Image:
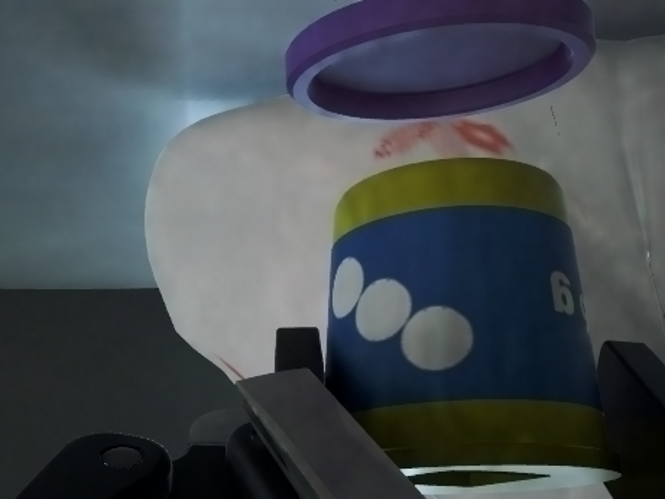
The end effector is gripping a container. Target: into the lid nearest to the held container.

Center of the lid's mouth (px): (436, 79)
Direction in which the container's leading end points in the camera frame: [-0.01, -0.97, 0.23]
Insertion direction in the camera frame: [-0.06, -1.00, 0.06]
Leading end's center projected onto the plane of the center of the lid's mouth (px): (437, 80)

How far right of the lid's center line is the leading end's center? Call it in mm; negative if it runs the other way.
0

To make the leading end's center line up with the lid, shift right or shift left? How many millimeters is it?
0 mm

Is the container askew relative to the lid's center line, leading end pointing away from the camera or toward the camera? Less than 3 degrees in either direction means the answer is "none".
Away

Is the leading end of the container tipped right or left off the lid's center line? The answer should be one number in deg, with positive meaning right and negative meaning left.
+1
